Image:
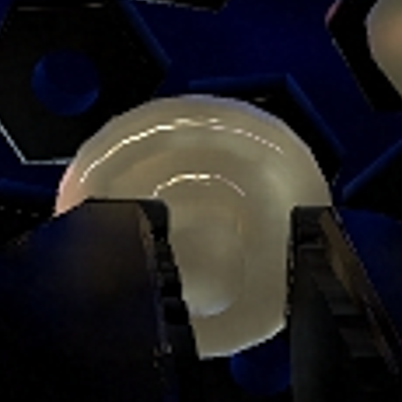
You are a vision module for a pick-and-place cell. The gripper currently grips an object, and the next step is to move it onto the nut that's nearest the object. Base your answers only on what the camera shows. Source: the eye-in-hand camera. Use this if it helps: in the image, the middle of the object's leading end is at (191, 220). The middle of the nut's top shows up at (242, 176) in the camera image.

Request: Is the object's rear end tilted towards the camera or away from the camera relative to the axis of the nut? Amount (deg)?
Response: 7° away

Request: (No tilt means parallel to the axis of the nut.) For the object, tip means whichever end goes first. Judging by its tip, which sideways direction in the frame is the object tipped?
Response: Left

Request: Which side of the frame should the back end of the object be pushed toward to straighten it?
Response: Left

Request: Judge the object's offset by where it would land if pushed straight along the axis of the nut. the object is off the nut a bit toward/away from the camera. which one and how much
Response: away, 1 mm

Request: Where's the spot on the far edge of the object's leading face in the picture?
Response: (157, 339)

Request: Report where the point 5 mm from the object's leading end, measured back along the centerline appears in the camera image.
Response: (199, 275)

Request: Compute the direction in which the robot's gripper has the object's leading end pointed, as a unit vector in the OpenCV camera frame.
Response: [0.06, -0.46, 0.89]

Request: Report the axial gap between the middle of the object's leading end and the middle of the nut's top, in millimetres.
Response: 5
